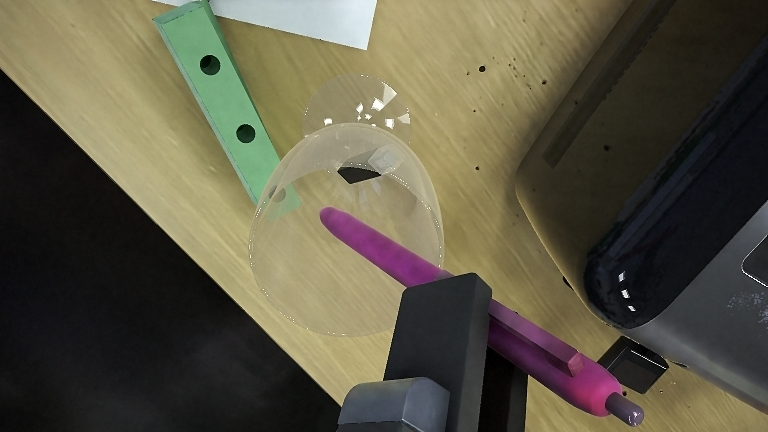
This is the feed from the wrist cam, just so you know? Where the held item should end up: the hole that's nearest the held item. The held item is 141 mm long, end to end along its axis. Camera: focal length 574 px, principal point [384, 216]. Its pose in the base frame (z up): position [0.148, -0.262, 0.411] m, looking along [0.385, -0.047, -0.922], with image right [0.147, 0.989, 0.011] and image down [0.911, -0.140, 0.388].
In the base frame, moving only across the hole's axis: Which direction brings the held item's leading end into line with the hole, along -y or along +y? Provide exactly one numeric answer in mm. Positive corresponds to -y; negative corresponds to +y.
-3.4
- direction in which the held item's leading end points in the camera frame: [-0.48, -0.26, 0.84]
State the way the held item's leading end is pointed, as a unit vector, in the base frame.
[0.01, -0.48, -0.88]
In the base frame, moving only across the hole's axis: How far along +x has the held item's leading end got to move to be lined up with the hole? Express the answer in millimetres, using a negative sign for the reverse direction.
+4.7
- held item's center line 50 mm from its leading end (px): [385, 253]
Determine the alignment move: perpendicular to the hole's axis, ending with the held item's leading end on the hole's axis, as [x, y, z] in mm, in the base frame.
[4.7, 3.4, -1.9]
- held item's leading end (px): [322, 211]
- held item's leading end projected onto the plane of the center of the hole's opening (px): [237, 127]
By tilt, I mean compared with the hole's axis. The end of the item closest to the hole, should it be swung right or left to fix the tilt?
It should be swung right.
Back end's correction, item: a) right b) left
b
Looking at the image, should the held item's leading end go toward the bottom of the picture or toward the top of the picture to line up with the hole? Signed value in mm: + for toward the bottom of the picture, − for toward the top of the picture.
+4.2
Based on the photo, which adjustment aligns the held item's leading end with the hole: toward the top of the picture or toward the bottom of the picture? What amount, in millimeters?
down, 4.2 mm
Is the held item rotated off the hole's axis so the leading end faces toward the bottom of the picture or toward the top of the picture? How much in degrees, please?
down, 5°
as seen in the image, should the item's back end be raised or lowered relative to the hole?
it should be lowered.
